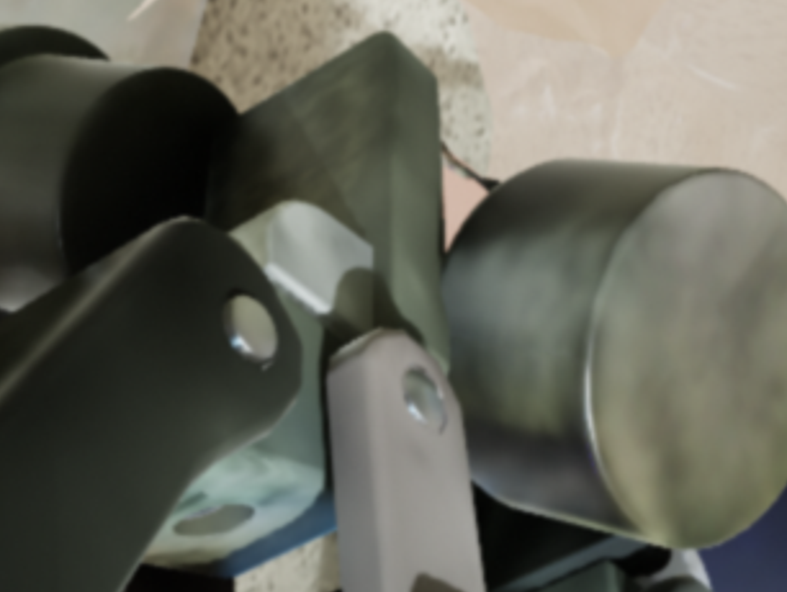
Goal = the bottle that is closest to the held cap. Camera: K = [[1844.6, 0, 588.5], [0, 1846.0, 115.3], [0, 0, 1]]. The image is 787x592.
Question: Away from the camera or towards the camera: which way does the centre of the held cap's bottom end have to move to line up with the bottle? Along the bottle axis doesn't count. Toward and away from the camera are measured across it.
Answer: Towards

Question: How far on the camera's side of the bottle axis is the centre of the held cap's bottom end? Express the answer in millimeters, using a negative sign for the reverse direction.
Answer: -13.8

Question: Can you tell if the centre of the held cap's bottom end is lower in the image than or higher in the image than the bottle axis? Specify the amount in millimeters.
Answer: Lower, 5.6 mm
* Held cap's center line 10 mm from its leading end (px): [634, 345]
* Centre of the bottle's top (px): [165, 202]
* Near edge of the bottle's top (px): [59, 182]

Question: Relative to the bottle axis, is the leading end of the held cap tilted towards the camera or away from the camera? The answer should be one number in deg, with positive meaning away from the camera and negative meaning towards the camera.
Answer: 10

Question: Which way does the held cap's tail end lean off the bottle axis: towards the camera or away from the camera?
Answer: Towards
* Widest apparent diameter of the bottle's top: 274 px
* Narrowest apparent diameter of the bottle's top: 202 px

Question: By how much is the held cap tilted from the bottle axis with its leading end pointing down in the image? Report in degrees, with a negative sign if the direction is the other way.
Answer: 1
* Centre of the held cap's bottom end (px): [548, 331]
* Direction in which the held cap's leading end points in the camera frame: [-0.72, -0.03, 0.69]
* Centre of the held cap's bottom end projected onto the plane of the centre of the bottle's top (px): [258, 279]
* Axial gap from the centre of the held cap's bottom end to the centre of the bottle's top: 34.4 mm
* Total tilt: 10 deg
